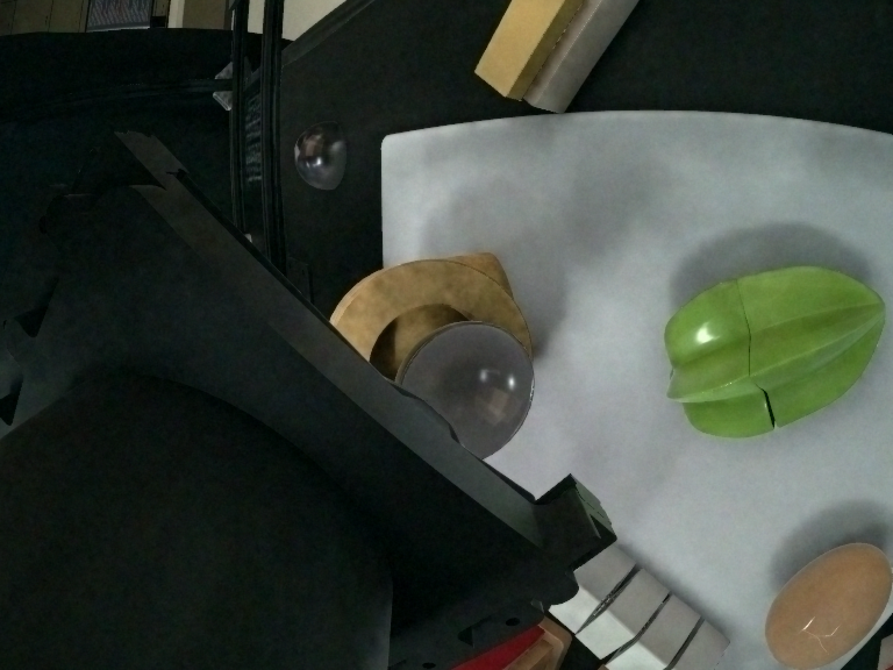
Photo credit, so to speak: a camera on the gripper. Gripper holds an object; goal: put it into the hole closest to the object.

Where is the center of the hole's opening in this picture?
x=436, y=370
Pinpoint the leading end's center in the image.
x=441, y=375
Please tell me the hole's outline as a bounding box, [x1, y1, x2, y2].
[368, 303, 498, 433]
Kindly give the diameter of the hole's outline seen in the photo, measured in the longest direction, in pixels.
134
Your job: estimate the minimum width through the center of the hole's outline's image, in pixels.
126
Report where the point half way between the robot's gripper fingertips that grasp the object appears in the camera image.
x=423, y=421
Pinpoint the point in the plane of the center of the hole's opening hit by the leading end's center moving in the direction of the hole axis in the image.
x=441, y=375
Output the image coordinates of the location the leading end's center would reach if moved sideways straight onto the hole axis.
x=436, y=370
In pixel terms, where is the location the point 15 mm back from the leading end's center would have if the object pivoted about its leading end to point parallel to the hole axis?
x=453, y=383
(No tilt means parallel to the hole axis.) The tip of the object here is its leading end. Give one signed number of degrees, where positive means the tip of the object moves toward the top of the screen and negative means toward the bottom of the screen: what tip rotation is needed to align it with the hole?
-5.1
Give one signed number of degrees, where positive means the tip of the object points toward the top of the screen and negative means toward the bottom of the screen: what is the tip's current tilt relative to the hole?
5.1
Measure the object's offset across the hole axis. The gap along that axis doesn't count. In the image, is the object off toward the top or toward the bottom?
Bottom
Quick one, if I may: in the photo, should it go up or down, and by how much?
Up, 2.0 mm
